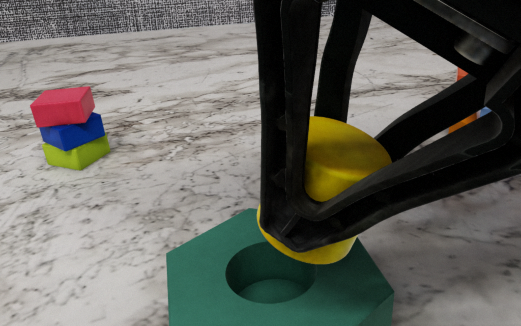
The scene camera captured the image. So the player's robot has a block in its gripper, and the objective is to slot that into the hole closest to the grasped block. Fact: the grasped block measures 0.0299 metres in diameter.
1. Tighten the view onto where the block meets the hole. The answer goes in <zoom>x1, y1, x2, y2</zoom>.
<zoom>140, 46, 420, 326</zoom>
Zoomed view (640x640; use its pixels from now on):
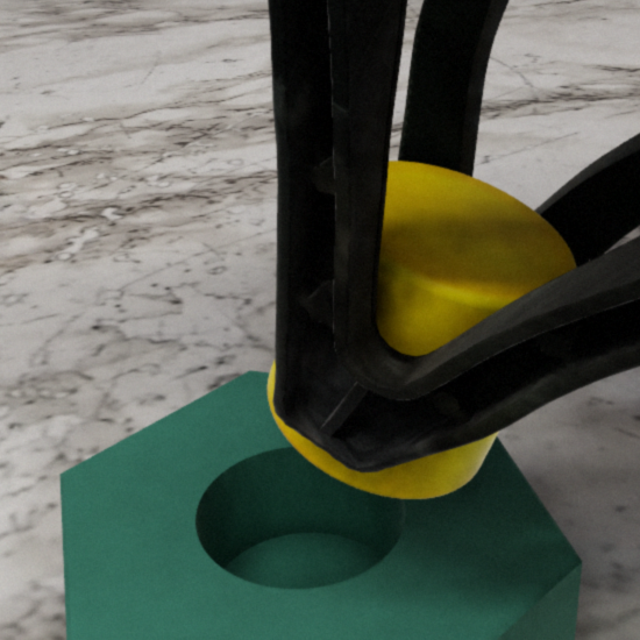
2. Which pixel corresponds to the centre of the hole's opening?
(300, 511)
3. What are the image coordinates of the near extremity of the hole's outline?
(300, 589)
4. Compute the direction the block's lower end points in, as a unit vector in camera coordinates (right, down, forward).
[-0.26, 0.80, 0.53]
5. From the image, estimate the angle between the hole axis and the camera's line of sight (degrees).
49°
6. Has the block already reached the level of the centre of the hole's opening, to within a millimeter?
No
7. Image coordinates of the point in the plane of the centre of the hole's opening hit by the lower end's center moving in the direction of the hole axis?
(377, 547)
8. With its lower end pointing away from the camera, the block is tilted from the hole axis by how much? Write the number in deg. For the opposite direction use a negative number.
6
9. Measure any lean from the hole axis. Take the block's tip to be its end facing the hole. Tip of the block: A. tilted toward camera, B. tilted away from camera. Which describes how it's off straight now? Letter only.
B
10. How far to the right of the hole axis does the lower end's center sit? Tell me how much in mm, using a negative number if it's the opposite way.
11.0
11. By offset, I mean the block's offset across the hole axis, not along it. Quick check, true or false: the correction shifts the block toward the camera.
False
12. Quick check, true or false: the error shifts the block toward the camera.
True
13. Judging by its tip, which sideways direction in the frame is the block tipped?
Left
